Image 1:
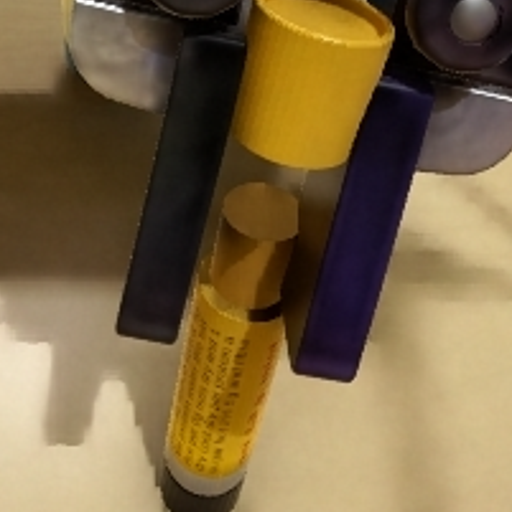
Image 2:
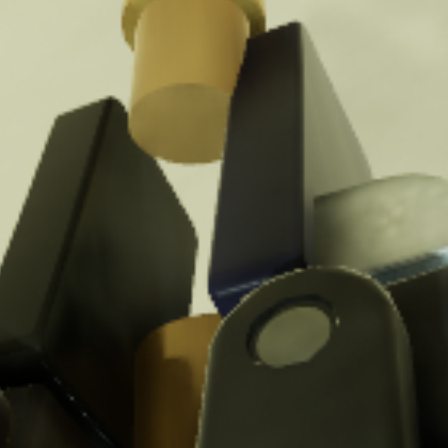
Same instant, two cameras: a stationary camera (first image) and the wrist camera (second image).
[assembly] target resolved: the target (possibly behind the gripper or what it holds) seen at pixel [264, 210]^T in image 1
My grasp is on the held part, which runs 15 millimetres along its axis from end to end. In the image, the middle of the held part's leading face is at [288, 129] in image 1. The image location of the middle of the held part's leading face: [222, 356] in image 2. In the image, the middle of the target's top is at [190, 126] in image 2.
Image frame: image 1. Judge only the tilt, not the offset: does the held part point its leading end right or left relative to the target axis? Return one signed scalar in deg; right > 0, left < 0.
-3

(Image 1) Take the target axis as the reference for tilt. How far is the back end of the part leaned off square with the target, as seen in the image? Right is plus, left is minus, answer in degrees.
3°

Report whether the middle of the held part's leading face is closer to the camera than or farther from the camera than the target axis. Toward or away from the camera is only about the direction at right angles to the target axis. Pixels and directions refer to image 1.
closer

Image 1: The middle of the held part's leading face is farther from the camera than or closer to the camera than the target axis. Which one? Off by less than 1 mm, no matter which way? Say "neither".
closer
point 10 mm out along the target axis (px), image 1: [278, 153]
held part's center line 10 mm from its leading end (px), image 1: [312, 53]
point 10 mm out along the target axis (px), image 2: [187, 214]
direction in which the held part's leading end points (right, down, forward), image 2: [-0.07, -0.68, 0.73]
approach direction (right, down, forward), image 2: [-0.03, -0.73, 0.68]
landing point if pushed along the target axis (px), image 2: [221, 178]
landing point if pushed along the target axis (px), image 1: [257, 255]
